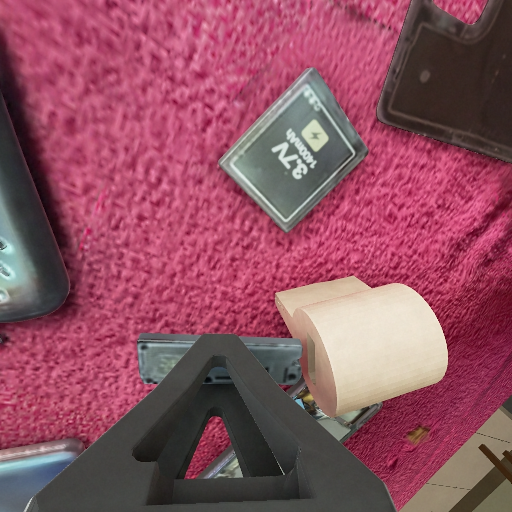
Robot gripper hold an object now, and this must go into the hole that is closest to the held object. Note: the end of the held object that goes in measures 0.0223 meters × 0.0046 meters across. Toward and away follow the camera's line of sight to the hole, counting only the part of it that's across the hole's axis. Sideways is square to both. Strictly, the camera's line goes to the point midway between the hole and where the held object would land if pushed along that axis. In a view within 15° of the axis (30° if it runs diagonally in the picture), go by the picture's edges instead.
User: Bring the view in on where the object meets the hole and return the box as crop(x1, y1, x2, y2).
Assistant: crop(70, 222, 360, 512)
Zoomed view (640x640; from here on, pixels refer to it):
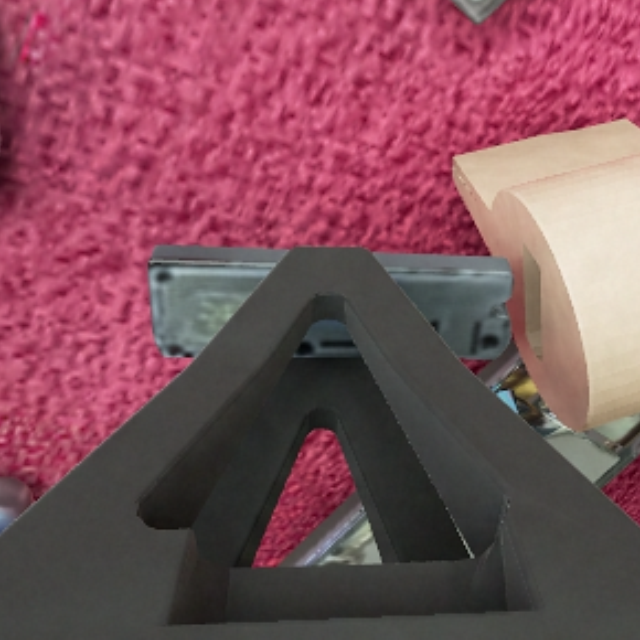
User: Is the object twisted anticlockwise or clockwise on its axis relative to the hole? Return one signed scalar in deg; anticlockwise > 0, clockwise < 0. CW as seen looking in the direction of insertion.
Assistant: 2.6
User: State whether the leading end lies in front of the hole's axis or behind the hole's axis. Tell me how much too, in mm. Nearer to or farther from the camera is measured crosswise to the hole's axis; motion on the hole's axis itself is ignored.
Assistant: 0 mm
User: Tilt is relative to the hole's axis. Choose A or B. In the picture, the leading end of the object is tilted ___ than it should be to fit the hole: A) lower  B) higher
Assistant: A
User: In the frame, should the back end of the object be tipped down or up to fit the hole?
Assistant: down
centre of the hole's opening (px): [532, 305]
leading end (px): [512, 310]
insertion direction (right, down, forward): [0.96, -0.21, 0.20]
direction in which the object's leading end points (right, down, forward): [0.99, 0.05, 0.10]
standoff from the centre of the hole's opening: 4 mm
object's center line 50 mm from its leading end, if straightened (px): [247, 387]
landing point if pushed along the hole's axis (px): [532, 304]
